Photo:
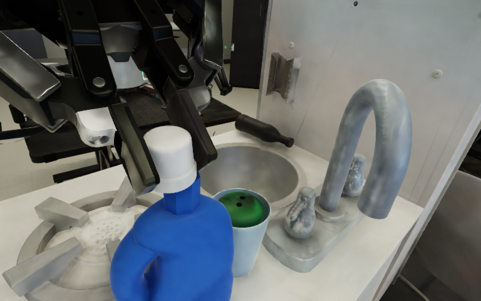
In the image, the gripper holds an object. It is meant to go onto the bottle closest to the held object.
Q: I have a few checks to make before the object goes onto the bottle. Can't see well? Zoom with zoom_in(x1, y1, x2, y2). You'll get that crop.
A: zoom_in(90, 110, 210, 230)
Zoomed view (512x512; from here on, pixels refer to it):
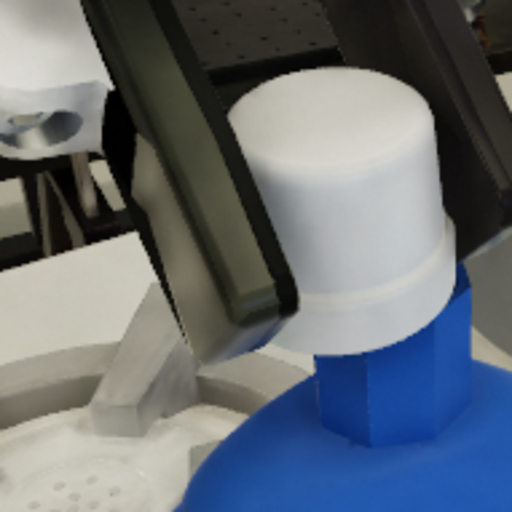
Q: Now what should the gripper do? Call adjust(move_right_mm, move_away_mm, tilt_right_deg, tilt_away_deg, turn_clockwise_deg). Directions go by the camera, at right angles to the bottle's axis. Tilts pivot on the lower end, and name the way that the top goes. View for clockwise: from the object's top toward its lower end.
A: adjust(5.0, 4.8, 1, 6, 0)
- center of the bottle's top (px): (388, 277)
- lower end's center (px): (345, 280)
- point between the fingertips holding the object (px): (382, 285)
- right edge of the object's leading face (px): (455, 270)
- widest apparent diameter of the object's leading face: 226 px
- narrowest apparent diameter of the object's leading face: 142 px
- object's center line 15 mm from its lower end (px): (335, 176)
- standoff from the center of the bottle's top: 3.3 mm
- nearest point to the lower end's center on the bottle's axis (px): (387, 254)
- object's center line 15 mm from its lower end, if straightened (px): (338, 167)
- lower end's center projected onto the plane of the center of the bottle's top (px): (346, 303)
